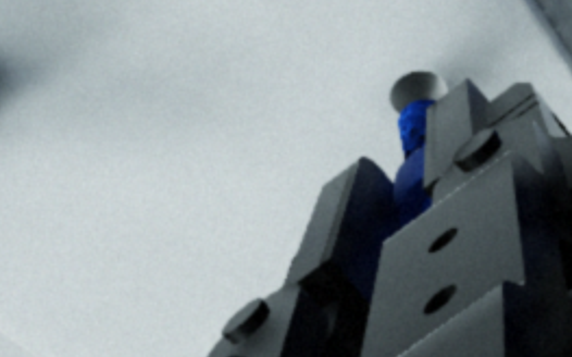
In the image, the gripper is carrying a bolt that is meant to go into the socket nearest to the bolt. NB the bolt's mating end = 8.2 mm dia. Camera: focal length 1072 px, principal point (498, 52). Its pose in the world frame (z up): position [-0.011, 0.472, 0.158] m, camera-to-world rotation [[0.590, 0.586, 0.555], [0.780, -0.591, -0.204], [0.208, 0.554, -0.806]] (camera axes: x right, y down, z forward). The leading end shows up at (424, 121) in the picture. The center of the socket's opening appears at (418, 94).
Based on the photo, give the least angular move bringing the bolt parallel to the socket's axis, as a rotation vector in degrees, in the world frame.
[6, 11, 0]

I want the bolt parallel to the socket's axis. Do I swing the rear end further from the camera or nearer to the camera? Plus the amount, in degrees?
13 degrees further

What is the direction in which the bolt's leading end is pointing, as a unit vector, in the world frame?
[0.19, -0.10, -0.98]

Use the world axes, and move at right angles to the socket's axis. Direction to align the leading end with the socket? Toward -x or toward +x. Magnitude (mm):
0.3 mm -x

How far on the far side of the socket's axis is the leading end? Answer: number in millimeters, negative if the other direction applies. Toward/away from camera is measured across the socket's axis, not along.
0.4

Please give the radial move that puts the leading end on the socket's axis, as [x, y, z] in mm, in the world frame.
[-0.3, 0.4, 0.0]
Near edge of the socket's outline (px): (413, 72)
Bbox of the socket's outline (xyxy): [390, 72, 446, 117]
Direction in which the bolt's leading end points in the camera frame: [-0.17, -0.37, 0.91]
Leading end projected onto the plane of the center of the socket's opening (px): (418, 97)
